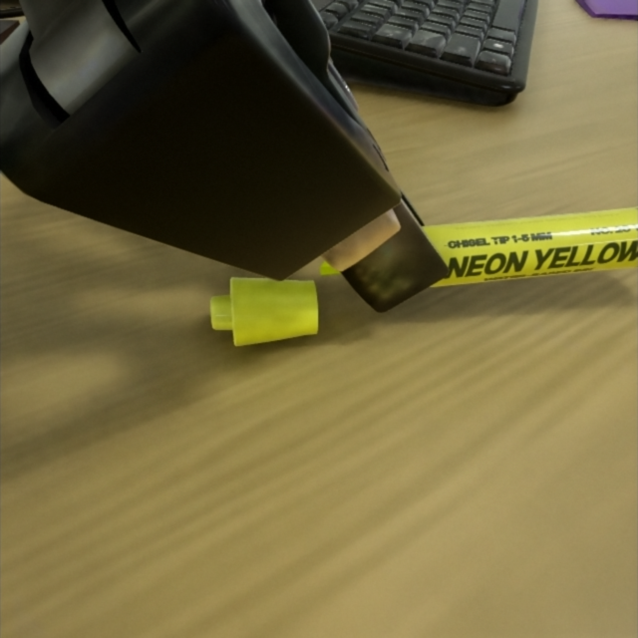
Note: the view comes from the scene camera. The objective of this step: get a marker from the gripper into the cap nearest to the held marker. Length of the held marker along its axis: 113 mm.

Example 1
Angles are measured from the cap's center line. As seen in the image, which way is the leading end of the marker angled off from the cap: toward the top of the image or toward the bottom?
bottom

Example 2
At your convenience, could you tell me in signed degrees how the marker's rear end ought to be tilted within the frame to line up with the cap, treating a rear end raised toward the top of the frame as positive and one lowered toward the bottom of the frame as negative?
-2°

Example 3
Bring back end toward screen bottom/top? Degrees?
Toward screen bottom, 2°

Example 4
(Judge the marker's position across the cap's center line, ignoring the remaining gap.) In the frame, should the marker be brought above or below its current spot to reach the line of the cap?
Below

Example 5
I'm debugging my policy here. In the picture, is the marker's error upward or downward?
Upward
